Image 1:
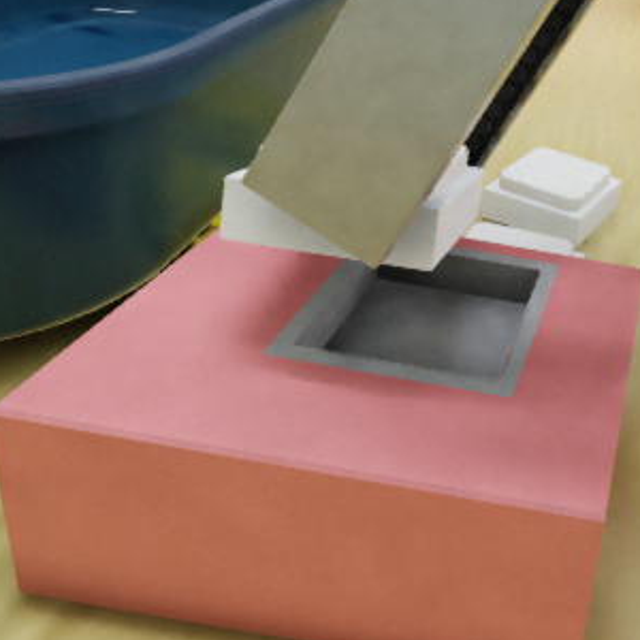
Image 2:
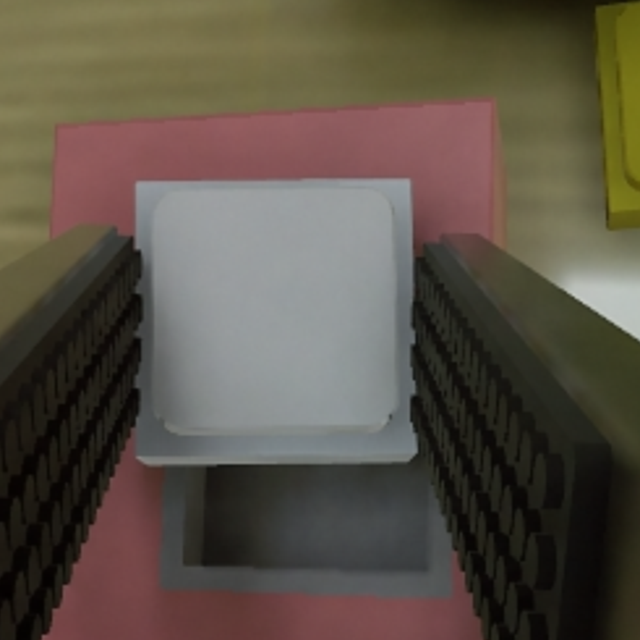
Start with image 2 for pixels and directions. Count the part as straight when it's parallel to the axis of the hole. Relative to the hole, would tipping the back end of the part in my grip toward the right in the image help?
No

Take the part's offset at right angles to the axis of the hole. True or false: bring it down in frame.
True

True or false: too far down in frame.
False

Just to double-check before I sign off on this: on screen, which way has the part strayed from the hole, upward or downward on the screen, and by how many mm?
Upward, 12 mm

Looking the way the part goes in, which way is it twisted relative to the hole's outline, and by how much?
Counterclockwise, 3°

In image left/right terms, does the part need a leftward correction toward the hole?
No

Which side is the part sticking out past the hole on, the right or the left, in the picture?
left

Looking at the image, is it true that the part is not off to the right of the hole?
Yes
